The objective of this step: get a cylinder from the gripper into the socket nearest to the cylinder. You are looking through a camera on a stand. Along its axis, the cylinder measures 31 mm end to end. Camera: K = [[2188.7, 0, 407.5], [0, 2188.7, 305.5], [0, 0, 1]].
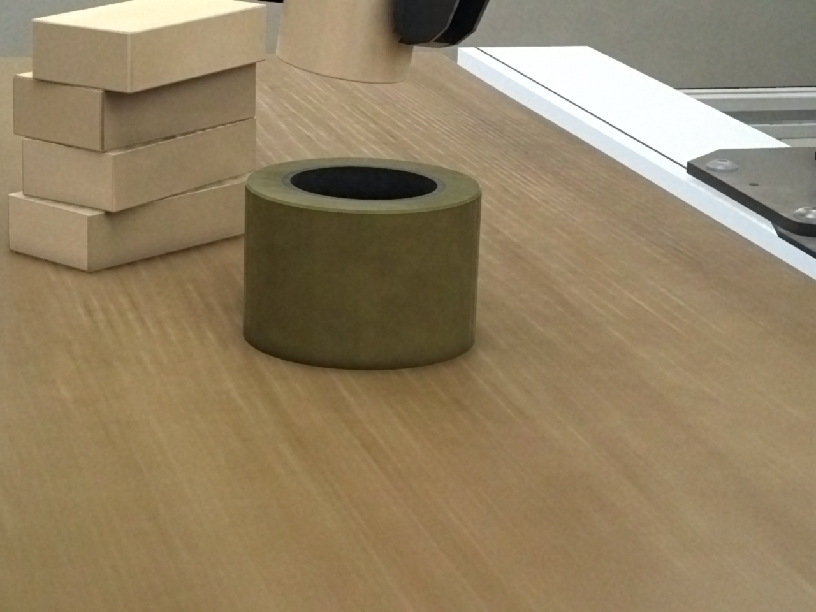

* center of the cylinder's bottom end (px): (342, 65)
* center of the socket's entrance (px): (363, 182)
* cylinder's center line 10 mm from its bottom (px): (349, 19)
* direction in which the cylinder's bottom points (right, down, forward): [-0.17, 0.93, 0.31]
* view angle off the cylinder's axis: 78°
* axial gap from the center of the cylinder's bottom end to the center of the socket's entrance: 27 mm
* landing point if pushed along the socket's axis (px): (338, 190)

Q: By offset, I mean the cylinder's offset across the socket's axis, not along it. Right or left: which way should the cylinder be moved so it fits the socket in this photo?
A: right

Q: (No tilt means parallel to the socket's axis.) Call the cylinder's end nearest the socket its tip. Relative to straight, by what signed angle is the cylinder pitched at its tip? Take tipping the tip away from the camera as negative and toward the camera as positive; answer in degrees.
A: -2°

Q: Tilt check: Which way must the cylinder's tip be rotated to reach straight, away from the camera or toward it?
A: The tip must be rotated 2° toward the camera.

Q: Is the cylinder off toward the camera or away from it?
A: toward

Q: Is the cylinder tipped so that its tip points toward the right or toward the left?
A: Its tip points toward the left.

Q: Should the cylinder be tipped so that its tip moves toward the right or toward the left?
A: Its tip should move toward the right.
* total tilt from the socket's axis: 8°
